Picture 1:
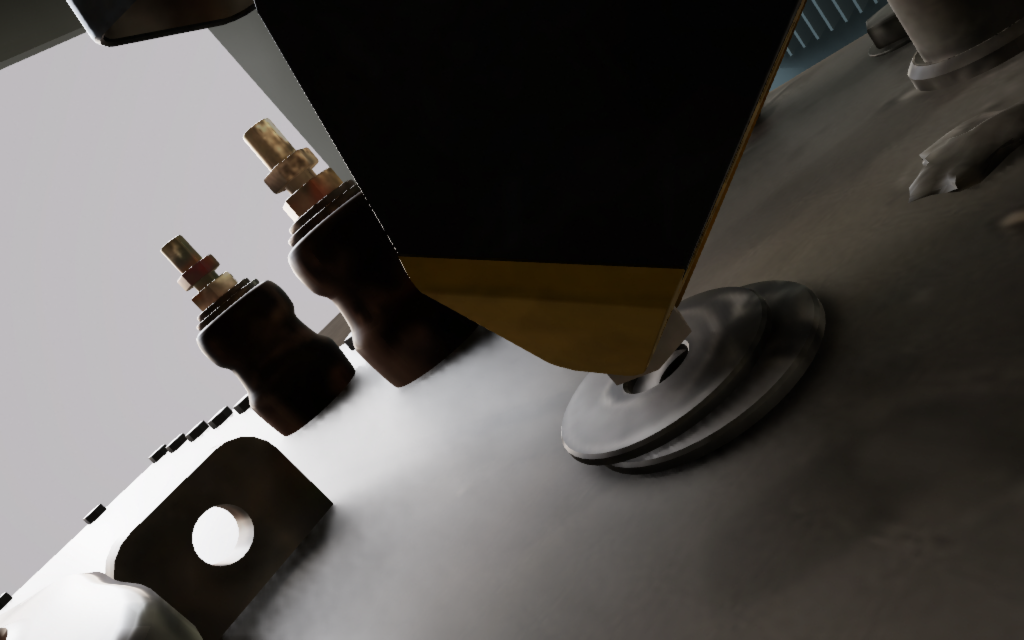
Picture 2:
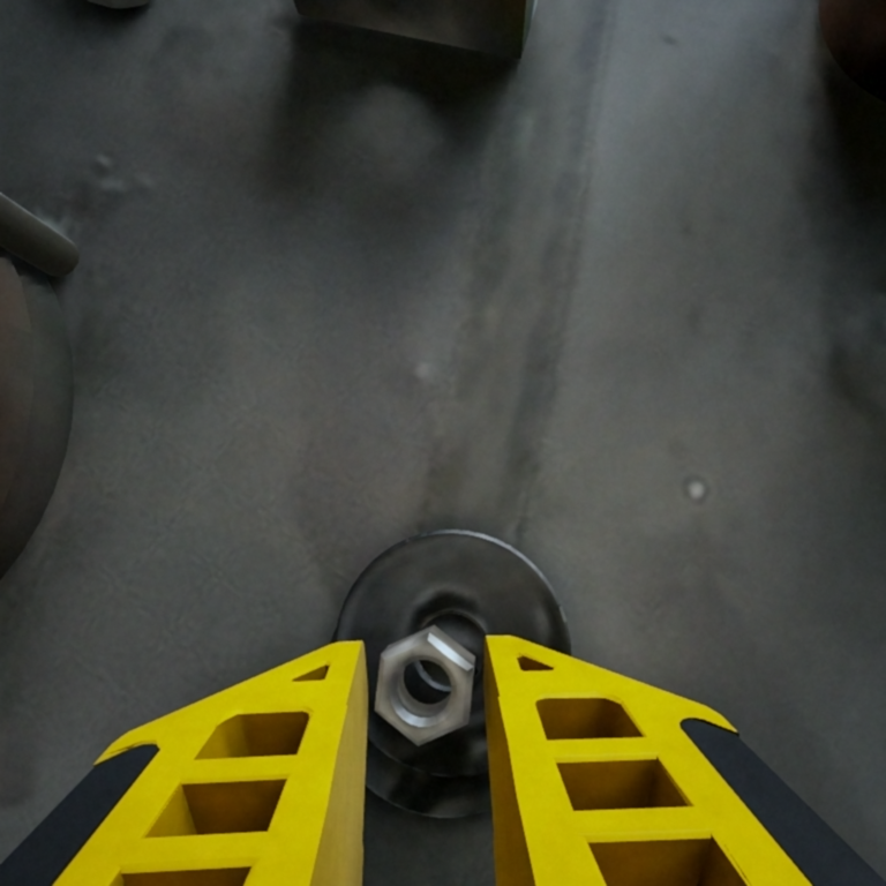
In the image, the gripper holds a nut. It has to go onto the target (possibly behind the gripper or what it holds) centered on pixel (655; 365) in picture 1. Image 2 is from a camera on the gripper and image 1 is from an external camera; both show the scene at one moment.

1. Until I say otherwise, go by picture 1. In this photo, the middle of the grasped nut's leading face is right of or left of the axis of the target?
right
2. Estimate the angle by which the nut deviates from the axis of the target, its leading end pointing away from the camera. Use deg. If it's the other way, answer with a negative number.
2
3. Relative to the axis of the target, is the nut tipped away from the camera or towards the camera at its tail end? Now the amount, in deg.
2° towards
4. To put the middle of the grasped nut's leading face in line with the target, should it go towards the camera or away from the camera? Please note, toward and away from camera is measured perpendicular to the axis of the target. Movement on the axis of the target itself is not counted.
away
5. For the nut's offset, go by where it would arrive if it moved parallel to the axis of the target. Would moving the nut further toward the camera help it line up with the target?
No
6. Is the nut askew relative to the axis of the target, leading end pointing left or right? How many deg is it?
1° right
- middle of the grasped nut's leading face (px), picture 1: [649, 348]
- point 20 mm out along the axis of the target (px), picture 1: [587, 281]
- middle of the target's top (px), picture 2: [450, 650]
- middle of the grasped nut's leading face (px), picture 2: [428, 677]
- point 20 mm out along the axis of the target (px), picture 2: [443, 681]
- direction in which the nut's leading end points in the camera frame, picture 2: [0.10, 0.13, 0.99]
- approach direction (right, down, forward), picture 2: [0.07, 0.13, 0.99]
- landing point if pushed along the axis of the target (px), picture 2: [431, 669]
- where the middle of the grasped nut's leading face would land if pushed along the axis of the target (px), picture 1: [667, 370]
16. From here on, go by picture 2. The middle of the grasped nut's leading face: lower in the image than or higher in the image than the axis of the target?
lower
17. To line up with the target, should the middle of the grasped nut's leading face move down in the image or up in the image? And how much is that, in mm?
3.3 mm up
